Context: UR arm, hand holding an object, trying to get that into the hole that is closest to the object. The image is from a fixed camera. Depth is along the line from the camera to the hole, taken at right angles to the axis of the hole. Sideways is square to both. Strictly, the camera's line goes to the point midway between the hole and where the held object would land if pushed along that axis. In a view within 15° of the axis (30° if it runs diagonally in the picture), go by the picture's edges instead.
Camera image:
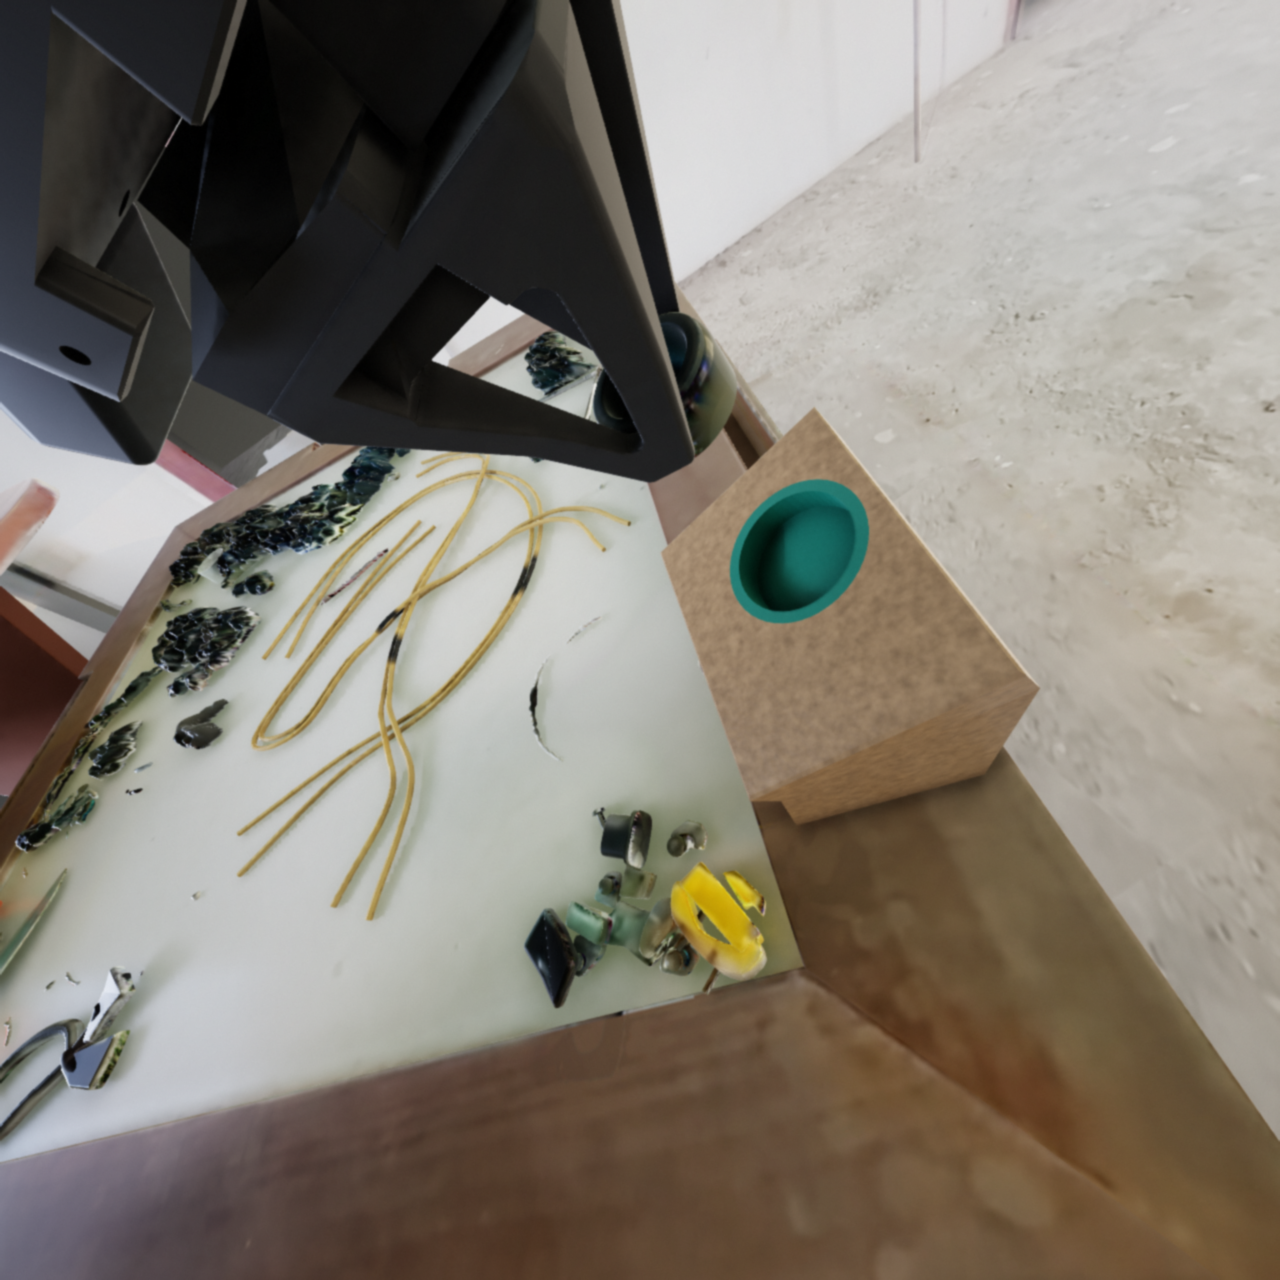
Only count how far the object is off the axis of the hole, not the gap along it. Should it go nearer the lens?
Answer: Yes
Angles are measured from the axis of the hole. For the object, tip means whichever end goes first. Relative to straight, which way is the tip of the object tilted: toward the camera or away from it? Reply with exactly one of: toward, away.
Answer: away
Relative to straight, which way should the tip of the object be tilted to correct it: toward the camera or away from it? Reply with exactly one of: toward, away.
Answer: toward
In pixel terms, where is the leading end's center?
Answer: [679, 416]
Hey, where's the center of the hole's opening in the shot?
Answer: [791, 550]
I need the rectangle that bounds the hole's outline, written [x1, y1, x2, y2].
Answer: [738, 491, 855, 611]
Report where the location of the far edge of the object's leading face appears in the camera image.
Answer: [648, 394]
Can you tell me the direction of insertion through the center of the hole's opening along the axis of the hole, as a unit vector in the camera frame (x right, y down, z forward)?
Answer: [0.72, 0.22, 0.65]
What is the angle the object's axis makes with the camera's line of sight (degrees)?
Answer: 52°
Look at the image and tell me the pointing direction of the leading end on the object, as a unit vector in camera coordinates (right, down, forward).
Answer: [0.59, 0.26, 0.77]
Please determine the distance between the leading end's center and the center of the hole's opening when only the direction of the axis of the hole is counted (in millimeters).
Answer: 38.6 mm
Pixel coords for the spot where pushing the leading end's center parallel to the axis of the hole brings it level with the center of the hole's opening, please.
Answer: [757, 479]
